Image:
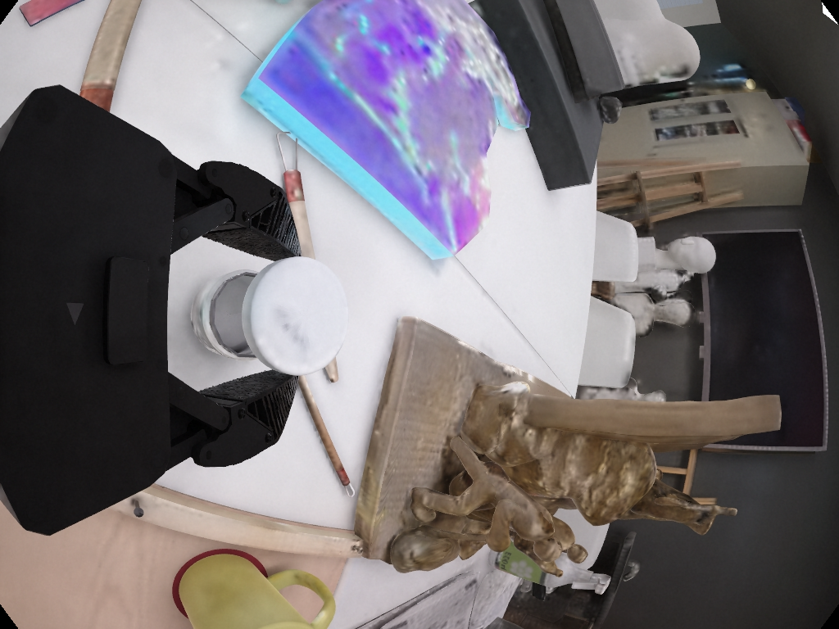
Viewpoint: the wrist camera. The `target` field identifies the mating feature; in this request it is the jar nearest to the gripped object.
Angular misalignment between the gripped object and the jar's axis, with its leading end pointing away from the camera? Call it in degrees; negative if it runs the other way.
-4
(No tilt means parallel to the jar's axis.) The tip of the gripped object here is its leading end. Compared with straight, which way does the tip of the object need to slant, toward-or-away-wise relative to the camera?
Away from the camera
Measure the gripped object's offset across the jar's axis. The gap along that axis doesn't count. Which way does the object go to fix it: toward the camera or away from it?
Toward the camera, 6.5 mm.
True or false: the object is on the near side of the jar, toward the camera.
False
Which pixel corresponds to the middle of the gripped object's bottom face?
[293, 315]
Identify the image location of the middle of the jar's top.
[252, 315]
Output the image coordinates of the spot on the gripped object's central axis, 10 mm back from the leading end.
[304, 316]
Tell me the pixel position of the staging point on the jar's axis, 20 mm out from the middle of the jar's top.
[264, 315]
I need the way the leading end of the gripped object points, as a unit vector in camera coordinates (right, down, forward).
[-0.79, -0.01, 0.62]
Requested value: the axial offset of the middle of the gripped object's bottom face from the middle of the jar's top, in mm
43.8
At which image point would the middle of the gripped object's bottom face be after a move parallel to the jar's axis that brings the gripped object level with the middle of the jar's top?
[261, 316]
